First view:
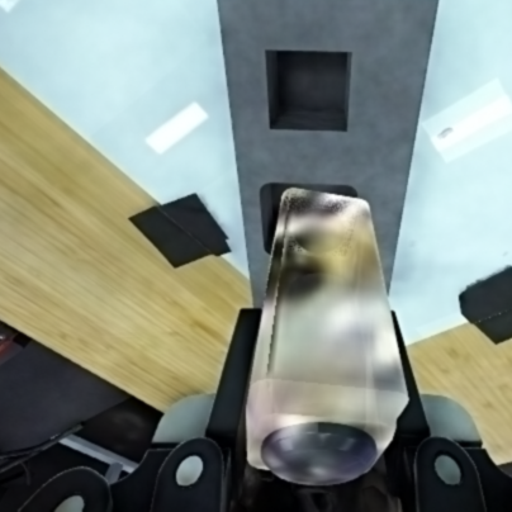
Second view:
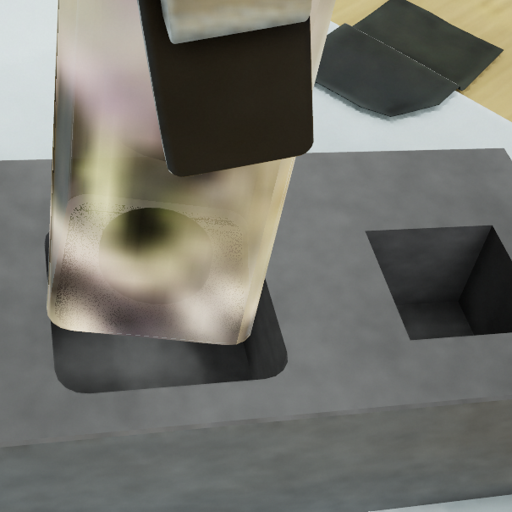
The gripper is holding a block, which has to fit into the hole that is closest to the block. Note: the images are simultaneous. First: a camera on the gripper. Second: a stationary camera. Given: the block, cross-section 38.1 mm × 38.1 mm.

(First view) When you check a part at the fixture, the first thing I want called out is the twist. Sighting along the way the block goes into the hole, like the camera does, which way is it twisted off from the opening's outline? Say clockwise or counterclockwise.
clockwise
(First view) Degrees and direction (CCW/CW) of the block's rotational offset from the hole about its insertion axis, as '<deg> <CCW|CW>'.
11 CW
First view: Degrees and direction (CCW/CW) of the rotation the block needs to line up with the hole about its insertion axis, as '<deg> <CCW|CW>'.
11 CCW
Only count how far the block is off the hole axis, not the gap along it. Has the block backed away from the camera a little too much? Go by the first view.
No
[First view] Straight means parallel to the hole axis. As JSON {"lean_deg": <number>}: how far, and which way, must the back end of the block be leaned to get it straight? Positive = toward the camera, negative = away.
{"lean_deg": 2}
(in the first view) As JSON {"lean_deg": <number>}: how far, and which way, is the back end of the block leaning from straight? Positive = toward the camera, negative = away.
{"lean_deg": -2}
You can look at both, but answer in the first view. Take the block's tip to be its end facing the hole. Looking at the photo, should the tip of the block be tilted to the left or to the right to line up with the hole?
To the right.
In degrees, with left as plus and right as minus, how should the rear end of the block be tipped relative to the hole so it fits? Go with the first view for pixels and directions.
+2°
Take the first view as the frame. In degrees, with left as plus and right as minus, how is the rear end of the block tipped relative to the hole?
-2°
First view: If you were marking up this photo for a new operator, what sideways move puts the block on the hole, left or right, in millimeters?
Left, 5 mm
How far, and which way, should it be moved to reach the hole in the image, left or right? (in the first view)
5 mm left
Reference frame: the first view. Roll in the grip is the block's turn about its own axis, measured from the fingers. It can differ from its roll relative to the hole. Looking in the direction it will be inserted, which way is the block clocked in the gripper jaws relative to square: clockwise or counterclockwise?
Clockwise
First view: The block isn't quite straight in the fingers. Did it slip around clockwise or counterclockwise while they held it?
It slipped around clockwise, 10 degrees.
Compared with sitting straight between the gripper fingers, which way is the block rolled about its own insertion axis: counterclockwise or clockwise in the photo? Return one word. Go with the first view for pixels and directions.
clockwise
